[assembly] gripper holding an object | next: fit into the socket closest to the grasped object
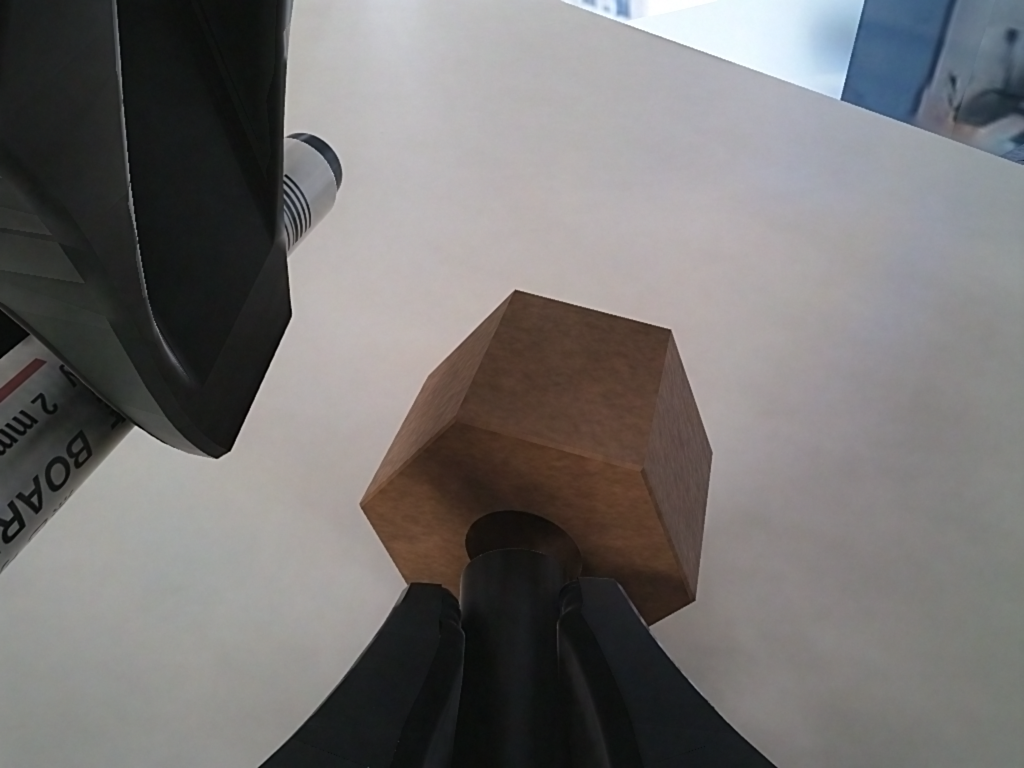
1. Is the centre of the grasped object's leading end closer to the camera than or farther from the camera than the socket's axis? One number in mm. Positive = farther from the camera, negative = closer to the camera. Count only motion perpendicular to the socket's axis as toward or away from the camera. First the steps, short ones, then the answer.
Leading end at (514, 578), socket at (522, 554)
Gap along the axis ≈ 4.6 mm
Pushed straight in, it lands at (522, 553)
Its miss has a component of 0.5 px closer to the camera
Scale that way ≈ 4.83 px/mm
Offset = 0.5 / 4.83 = 0.1 mm
Answer: -0.1

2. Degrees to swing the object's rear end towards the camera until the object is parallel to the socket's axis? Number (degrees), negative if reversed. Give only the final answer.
5

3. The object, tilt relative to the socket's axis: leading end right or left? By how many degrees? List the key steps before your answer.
Leading end at (514, 578)
20 mm back along its center line: (512, 721)
If it were straight, that would be at (474, 705)
The difference has a component of 42.2 px right
At about 8.46 px/mm, that's 42.2 / 8.46 = 5.0 mm
Its rear end leans asin(5.0 / 20) = 14° that way, so its leading end points left
Answer: Left, 14 deg

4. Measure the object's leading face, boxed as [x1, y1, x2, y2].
[460, 547, 568, 607]

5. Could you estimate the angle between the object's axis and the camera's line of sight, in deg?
57 deg
